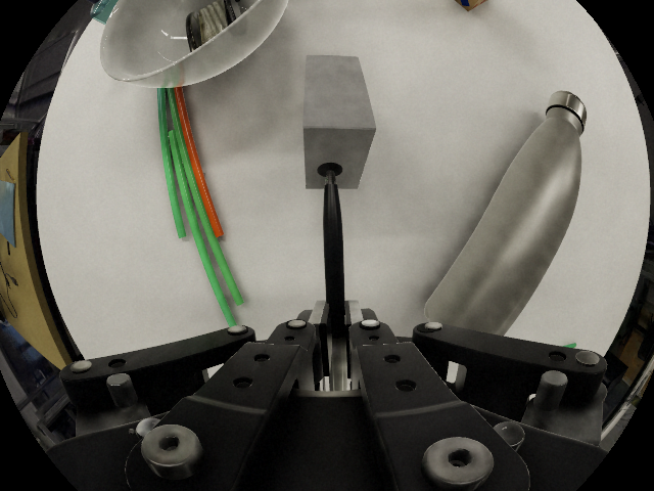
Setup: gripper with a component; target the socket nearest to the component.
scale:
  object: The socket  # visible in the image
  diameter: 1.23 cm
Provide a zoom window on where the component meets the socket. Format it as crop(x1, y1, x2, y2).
crop(270, 130, 380, 240)
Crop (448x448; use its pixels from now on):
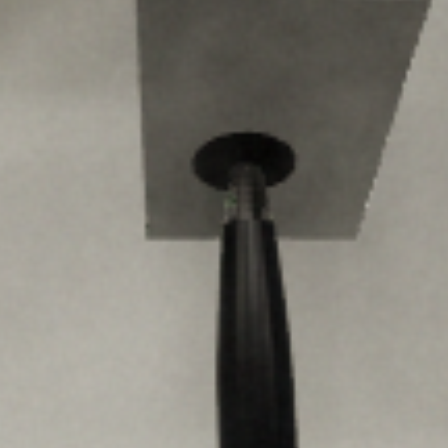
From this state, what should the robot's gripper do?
Tilt the component's rear end 21.3° to the near side, pivoting on its leading end. Move the component 0.0040 m to the far side. Then guide it straight in.
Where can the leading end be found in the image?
(245, 165)
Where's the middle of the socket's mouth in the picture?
(244, 163)
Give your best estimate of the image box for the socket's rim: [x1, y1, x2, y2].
[191, 132, 296, 192]
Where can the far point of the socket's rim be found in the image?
(245, 192)
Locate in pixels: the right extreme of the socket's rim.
(296, 161)
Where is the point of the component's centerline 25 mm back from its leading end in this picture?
(255, 386)
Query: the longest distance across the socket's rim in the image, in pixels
104 px
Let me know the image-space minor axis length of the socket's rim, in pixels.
60 px
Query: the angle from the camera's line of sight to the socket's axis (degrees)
54.4°
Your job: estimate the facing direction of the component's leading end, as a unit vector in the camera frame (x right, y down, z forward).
[-0.04, -1.00, -0.06]
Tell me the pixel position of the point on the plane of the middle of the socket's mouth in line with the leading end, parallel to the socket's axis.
(244, 143)
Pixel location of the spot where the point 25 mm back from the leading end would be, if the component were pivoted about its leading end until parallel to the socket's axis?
(255, 367)
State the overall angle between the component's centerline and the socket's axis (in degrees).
21.3°
